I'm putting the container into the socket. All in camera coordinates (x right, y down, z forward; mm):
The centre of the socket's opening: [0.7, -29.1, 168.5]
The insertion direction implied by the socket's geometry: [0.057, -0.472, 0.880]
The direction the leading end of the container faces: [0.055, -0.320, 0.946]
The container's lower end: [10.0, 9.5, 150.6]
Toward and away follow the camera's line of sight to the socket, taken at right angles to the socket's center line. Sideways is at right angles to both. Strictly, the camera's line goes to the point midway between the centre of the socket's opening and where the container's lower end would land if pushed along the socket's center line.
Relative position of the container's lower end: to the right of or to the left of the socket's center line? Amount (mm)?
12.3 mm right
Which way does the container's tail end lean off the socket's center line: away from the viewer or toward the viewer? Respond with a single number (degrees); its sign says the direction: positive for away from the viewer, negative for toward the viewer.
-9.5
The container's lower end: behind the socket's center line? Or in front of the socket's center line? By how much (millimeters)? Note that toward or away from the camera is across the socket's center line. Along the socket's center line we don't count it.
25.1 mm behind
